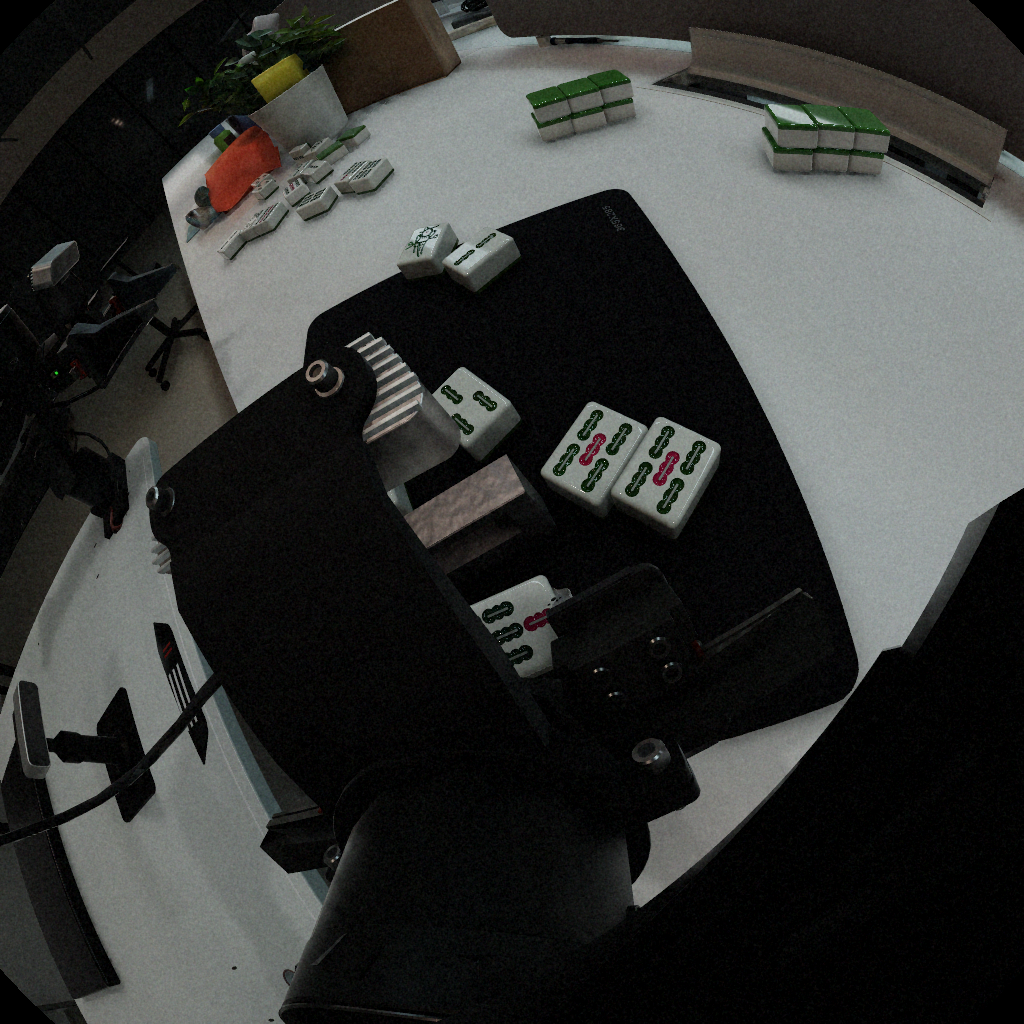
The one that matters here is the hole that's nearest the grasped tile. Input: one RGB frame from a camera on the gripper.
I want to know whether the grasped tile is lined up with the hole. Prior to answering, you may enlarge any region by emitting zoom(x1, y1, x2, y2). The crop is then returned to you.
zoom(340, 420, 600, 680)
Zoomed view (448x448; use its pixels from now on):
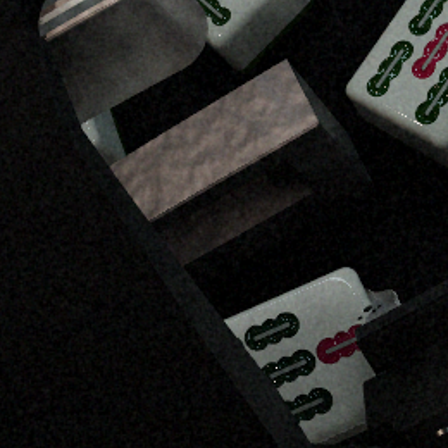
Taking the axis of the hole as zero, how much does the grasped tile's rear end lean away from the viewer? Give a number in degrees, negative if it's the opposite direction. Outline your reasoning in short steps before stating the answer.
If it were straight, the grasped tile would be seen about 72° from end-on
It's seen about 73° from end-on
Its rear end leans 73 - 72 = 1° away from the viewer, so its leading end points toward the viewer
So: 1
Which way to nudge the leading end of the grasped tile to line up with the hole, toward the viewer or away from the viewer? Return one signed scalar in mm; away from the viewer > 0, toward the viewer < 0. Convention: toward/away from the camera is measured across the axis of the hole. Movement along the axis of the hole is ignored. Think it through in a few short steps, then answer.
Leading end at (267, 313), hole at (225, 220)
Gap along the axis ≈ 28.5 mm
Pushed straight in, it lands at (223, 210)
Its miss has a component of 9.4 px toward the viewer
Scale that way ≈ 1.72 px/mm
Offset = 9.4 / 1.72 = 5.5 mm
So: 5.5
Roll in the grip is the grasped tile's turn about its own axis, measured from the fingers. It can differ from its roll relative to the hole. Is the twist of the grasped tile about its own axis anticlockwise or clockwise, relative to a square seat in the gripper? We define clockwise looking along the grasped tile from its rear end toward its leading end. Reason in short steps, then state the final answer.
Across its leading end, its midline runs from (181, 350) to (353, 275)
Square in the fingers, that would run from (188, 353) to (350, 270)
So it's rolled about 12° clockwise
So: clockwise
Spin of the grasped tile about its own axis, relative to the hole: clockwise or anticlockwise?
clockwise
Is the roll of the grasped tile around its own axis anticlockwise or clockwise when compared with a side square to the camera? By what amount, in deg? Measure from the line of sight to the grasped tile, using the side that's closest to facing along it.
anticlockwise, 4°
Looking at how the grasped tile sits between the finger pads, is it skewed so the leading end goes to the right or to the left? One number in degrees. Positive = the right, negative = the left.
0
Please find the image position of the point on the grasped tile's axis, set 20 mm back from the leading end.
(300, 391)
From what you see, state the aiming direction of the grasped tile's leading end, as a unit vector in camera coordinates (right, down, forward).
[-0.38, -0.81, 0.44]
